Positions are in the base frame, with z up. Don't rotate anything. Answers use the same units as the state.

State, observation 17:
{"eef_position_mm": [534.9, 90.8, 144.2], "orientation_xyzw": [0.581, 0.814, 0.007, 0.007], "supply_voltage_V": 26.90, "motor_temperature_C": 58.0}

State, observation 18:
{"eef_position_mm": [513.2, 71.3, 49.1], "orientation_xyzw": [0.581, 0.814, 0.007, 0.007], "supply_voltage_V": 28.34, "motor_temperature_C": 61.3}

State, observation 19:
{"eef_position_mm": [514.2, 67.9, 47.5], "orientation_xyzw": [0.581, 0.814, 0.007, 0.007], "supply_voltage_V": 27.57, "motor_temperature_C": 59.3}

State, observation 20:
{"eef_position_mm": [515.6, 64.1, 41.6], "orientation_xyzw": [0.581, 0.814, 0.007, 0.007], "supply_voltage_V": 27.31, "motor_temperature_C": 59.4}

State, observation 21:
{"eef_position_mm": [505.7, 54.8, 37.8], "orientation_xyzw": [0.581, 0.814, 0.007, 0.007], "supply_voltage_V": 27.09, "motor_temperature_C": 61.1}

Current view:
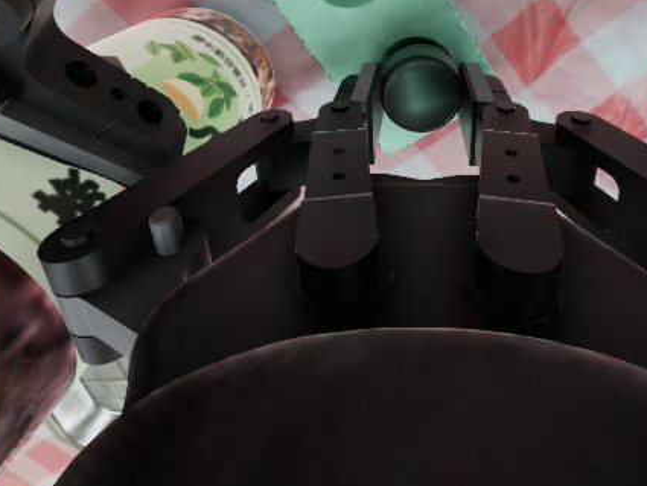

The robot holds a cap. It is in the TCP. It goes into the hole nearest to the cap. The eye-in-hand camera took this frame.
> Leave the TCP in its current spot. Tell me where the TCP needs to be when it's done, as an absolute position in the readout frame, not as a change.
[505.7, 54.8, 37.8]
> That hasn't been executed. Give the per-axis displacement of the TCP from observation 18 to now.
[-7.5, -16.5, -11.3]
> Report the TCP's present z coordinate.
37.8
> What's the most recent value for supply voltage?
27.09 V
